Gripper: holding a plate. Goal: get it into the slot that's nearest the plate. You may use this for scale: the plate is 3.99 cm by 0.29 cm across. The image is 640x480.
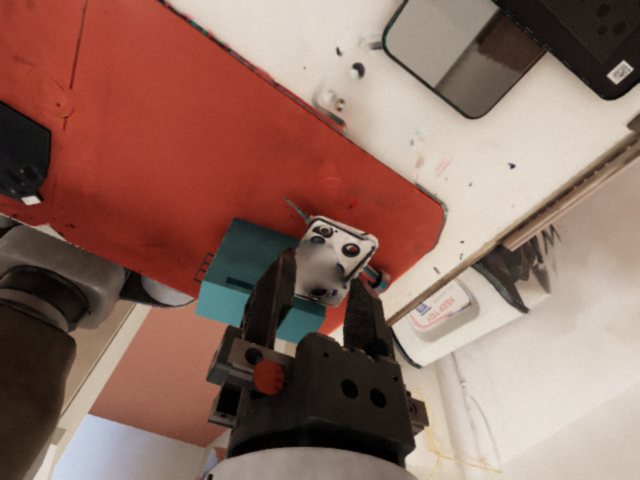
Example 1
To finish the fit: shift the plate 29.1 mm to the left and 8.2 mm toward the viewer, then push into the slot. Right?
Yes. It's already straight, so go ahead.
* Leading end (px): (307, 298)
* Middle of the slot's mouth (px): (259, 289)
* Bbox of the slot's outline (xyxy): [225, 276, 292, 302]
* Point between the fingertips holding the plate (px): (325, 265)
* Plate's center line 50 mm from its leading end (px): (339, 244)
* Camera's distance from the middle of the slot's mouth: 20.5 cm
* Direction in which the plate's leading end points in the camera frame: [-0.37, 0.70, 0.62]
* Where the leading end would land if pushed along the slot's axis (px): (306, 300)
